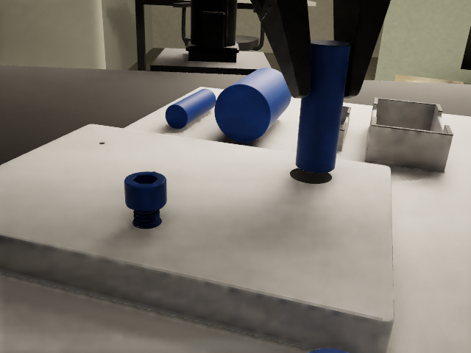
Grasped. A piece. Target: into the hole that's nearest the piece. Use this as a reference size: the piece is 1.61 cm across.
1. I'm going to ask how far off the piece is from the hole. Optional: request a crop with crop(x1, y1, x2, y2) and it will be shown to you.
crop(190, 30, 420, 260)
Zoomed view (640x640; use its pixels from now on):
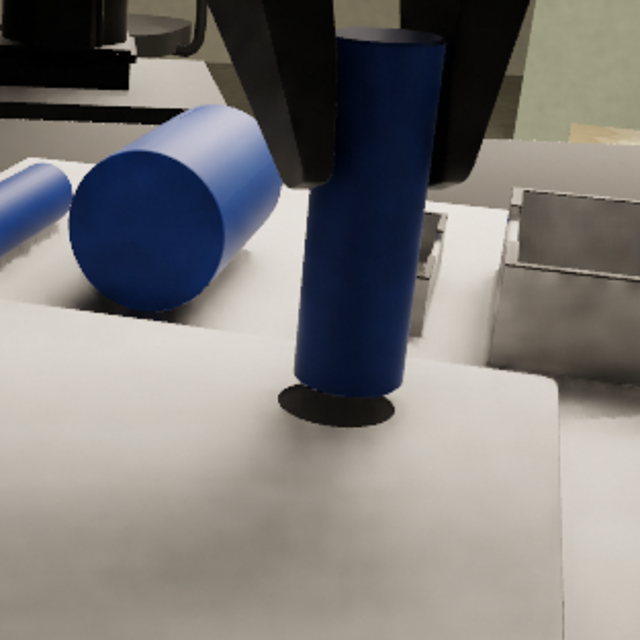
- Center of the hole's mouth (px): (335, 402)
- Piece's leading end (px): (347, 378)
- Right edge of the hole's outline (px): (394, 409)
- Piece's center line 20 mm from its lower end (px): (361, 247)
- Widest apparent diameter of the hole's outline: 116 px
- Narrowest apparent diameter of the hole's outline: 44 px
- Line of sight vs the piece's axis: 68°
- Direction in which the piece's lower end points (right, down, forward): [-0.03, 0.92, 0.40]
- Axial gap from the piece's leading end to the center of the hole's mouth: 2.7 mm
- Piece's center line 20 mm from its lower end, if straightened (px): (363, 247)
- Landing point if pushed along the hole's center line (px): (345, 395)
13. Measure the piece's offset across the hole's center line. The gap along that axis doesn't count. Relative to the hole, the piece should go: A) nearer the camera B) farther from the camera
A
